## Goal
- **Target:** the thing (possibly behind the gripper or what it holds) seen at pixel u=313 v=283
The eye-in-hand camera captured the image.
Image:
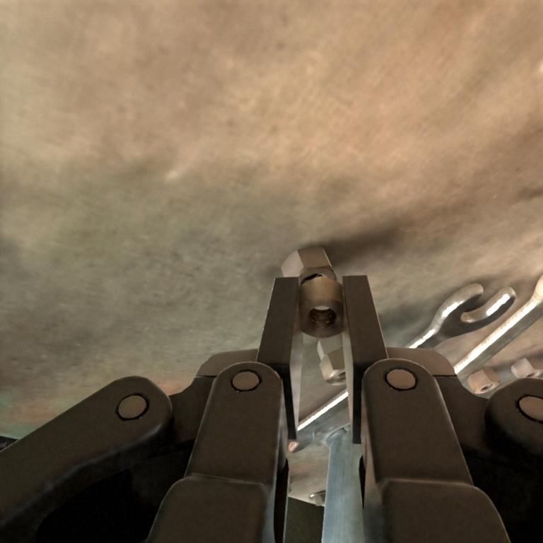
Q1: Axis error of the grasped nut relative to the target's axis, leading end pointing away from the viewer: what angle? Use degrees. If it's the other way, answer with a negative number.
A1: 18

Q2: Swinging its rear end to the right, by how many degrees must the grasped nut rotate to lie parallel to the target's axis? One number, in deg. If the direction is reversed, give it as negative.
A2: 13

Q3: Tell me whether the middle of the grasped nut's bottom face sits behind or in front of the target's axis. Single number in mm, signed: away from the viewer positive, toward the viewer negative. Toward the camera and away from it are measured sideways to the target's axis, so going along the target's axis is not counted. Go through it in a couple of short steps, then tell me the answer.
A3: Leading end at (321, 298), target at (313, 283)
Gap along the axis ≈ 8.2 mm
Pushed straight on, it lands at (313, 276)
Its miss has a component of 6.8 px toward the viewer
Scale that way ≈ 2.03 px/mm
Offset = 6.8 / 2.03 = 3.3 mm
Answer: -3.3

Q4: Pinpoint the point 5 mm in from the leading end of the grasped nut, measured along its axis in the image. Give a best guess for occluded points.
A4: (321, 309)

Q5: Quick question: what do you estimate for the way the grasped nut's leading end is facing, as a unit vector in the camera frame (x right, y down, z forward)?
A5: [0.10, -0.58, 0.81]

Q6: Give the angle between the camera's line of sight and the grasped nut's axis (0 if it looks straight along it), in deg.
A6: 39°

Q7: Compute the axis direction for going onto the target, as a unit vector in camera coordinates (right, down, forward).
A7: [-0.23, -0.73, 0.65]

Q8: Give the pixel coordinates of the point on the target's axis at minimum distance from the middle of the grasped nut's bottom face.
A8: (321, 305)

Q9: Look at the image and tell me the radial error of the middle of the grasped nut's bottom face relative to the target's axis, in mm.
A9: 3.4 mm
